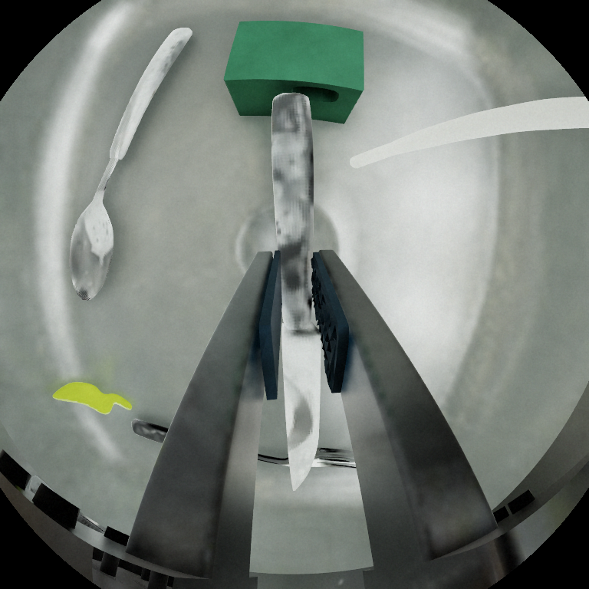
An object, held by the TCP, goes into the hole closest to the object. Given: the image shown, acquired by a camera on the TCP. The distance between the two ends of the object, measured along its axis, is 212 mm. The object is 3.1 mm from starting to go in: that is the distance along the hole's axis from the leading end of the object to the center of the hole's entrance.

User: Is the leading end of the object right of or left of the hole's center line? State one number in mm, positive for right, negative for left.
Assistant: -10.3
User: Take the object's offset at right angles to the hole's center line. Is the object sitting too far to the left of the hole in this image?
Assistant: Yes
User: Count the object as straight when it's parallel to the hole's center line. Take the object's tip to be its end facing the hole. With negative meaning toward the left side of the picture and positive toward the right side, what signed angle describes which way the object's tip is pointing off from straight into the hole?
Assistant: -6°
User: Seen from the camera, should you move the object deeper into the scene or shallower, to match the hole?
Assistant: Deeper
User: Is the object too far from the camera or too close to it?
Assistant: Too close to the camera, by 2.2 mm.
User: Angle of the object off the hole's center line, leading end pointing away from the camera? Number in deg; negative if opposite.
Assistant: +4
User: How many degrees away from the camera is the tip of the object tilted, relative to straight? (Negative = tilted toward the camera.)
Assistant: 4°
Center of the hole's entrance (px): (314, 94)
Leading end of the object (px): (290, 95)
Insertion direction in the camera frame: [0.09, -0.96, -0.25]
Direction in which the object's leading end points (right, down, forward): [-0.02, -0.98, -0.19]
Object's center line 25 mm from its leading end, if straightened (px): (285, 144)
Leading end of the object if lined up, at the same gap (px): (314, 99)
